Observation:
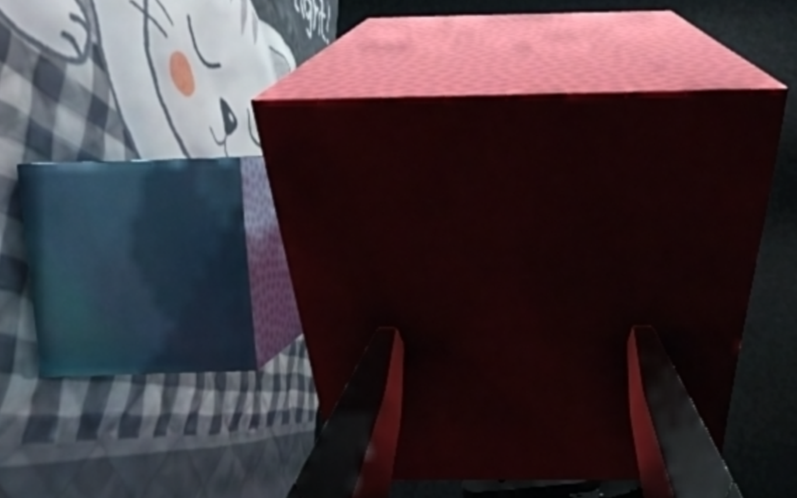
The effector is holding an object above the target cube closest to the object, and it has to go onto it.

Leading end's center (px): (352, 223)
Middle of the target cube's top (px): (288, 250)
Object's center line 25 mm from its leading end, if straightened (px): (437, 221)
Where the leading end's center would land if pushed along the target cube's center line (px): (268, 225)
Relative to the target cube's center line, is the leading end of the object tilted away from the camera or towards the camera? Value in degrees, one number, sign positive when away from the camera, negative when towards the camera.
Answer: 1
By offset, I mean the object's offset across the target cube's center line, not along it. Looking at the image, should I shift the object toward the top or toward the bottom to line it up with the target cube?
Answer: Shift it toward the bottom of the image.
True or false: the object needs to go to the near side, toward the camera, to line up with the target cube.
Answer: False
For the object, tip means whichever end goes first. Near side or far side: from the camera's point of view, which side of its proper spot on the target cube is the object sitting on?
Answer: Near side
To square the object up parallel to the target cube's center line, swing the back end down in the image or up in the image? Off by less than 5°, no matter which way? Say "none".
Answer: none
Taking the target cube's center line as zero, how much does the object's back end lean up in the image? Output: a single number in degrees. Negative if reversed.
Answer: 0
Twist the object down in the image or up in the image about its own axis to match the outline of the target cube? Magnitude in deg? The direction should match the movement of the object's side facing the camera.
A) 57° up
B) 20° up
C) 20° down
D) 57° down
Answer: B
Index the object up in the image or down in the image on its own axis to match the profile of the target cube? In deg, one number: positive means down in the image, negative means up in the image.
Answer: -20
